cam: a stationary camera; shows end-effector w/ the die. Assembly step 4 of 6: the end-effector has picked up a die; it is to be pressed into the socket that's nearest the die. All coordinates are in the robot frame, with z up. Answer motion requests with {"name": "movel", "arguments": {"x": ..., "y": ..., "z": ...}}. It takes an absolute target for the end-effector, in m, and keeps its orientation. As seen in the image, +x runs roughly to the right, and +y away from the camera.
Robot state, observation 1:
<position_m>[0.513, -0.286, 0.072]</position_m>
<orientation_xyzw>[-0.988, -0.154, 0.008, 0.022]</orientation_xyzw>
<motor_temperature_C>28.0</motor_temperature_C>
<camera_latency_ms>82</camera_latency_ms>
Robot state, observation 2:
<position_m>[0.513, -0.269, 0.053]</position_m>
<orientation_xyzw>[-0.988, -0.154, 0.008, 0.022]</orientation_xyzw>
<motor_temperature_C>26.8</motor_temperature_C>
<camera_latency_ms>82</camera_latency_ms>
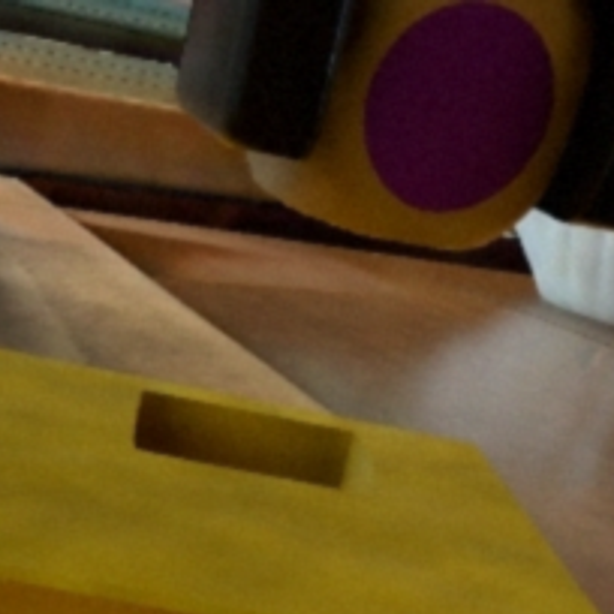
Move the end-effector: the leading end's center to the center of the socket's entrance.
{"name": "movel", "arguments": {"x": 0.508, "y": -0.264, "z": 0.030}}

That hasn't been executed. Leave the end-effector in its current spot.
{"name": "movel", "arguments": {"x": 0.513, "y": -0.269, "z": 0.053}}

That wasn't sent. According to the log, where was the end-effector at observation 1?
[0.513, -0.286, 0.072]
